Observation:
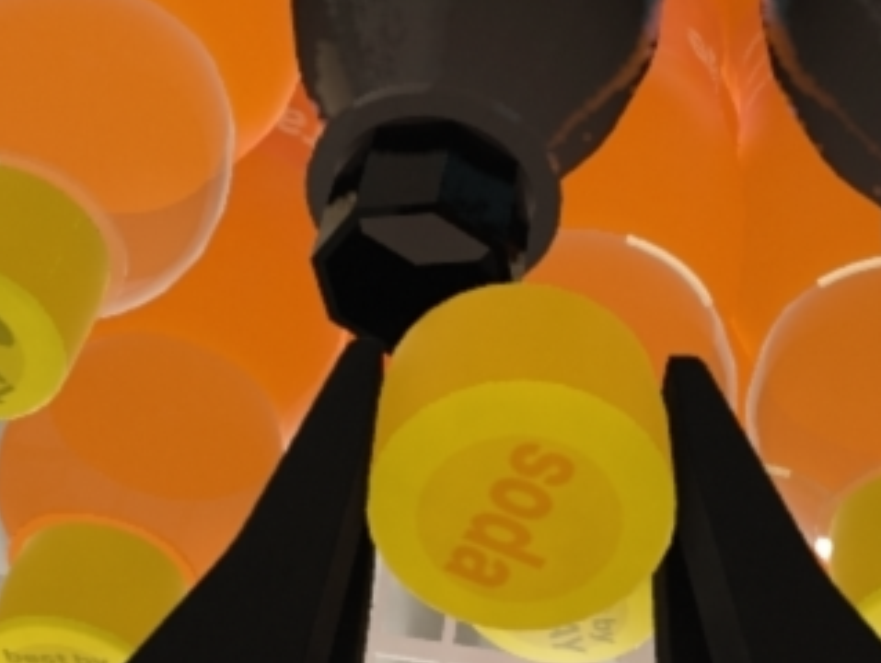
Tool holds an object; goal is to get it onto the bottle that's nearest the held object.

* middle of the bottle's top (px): (414, 285)
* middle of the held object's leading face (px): (519, 404)
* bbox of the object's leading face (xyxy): [381, 282, 659, 517]
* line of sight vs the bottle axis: 41.2°
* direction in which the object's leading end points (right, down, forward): [0.04, -0.45, 0.89]
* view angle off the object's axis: 32.7°
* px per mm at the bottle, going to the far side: 7.0
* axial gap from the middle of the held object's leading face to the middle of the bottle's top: 15.2 mm
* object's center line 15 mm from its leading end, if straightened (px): (506, 519)
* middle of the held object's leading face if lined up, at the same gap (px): (393, 382)
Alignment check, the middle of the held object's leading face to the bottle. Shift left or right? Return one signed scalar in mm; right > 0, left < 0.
-12.9
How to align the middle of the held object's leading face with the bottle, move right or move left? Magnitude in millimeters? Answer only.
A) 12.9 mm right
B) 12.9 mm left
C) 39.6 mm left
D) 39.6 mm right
B
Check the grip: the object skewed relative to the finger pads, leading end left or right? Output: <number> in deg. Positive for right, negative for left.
-0.1
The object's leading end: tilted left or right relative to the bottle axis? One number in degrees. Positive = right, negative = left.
-3.1
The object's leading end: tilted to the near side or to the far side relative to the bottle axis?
far side
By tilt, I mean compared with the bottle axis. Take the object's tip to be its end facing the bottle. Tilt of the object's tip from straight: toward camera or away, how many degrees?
Away, 12.9°
